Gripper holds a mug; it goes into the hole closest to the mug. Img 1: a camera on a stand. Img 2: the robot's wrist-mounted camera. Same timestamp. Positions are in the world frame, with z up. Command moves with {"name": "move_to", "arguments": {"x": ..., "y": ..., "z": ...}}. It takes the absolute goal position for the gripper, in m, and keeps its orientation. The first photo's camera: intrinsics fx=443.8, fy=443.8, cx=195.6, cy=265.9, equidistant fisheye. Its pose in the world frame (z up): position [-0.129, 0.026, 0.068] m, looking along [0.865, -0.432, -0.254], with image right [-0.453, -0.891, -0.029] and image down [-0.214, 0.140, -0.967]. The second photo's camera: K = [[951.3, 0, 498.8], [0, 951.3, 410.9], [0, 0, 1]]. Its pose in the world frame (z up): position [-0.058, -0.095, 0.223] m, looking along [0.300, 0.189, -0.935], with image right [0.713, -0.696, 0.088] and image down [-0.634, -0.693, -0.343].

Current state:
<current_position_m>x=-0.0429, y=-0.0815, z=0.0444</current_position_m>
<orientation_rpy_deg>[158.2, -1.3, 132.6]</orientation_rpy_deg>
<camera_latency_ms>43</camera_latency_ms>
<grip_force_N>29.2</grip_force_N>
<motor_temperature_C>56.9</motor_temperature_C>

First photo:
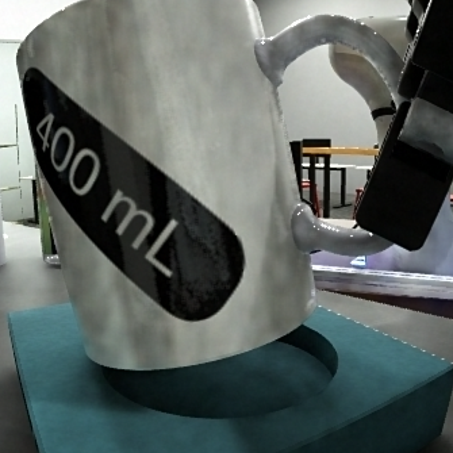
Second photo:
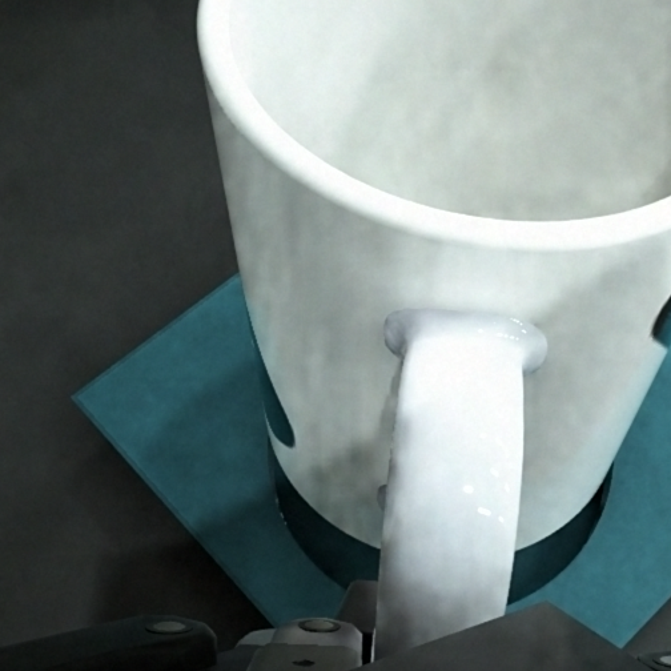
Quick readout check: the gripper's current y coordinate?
-0.0815 m
